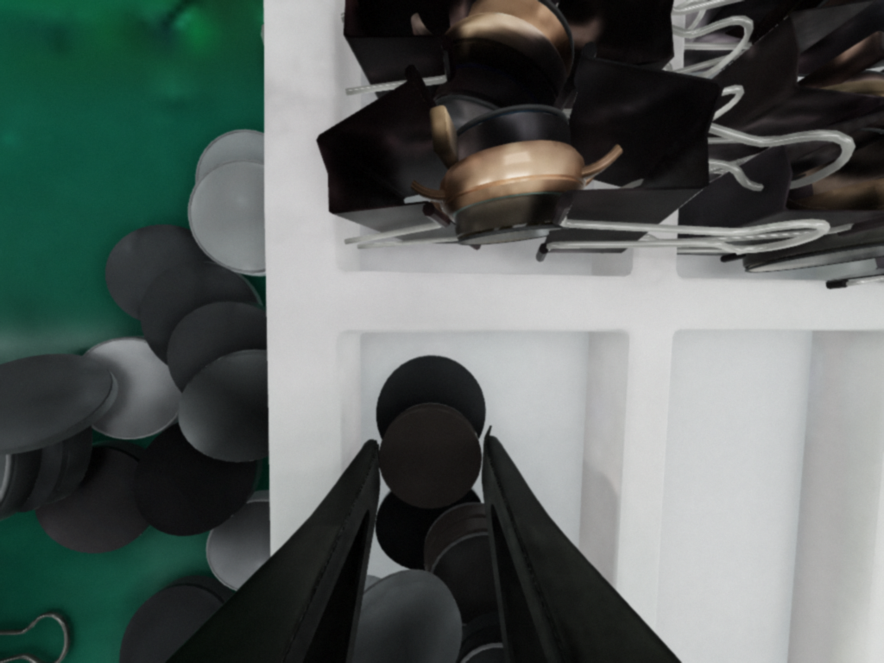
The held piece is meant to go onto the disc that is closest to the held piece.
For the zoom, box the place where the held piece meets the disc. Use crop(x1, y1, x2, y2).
crop(240, 300, 580, 640)
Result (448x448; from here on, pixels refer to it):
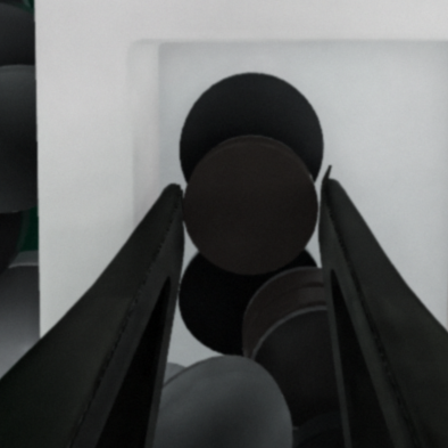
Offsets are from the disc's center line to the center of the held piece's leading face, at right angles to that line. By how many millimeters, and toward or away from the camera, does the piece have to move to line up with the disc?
12.1 mm toward the camera.
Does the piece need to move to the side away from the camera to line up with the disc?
No
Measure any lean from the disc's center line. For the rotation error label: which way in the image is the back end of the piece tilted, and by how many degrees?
Left, 5°
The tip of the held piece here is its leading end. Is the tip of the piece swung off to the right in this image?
Yes.
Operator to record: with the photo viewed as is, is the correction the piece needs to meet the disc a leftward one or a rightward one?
Rightward
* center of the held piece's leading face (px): (251, 196)
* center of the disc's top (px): (253, 148)
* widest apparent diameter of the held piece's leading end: 125 px
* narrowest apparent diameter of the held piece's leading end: 121 px
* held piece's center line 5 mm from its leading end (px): (250, 205)
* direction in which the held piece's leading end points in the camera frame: [-0.01, -0.05, 1.00]
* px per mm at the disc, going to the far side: 3.6
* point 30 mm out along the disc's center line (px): (263, 199)
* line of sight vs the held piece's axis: 25°
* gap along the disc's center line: 2.3 mm
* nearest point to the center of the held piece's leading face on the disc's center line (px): (254, 151)
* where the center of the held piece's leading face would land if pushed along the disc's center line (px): (250, 193)
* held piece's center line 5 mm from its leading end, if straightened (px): (252, 205)
